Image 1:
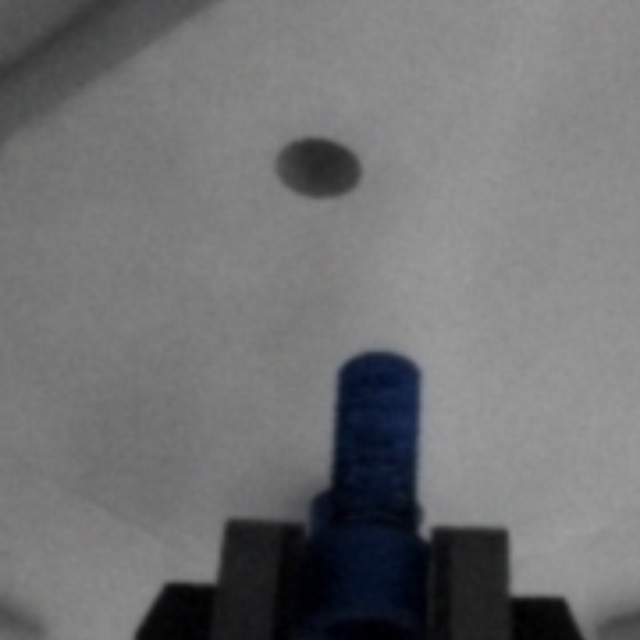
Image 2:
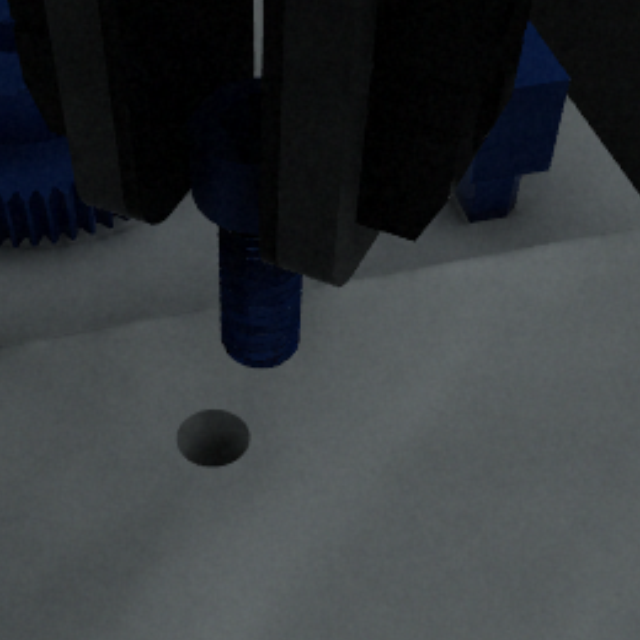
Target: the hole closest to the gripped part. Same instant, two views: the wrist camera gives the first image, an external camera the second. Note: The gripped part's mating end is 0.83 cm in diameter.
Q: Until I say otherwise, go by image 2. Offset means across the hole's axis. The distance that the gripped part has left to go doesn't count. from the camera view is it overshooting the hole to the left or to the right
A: to the right
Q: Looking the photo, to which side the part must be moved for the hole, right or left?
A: Left
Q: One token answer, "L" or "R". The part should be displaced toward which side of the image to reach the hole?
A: L
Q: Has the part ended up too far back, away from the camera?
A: No
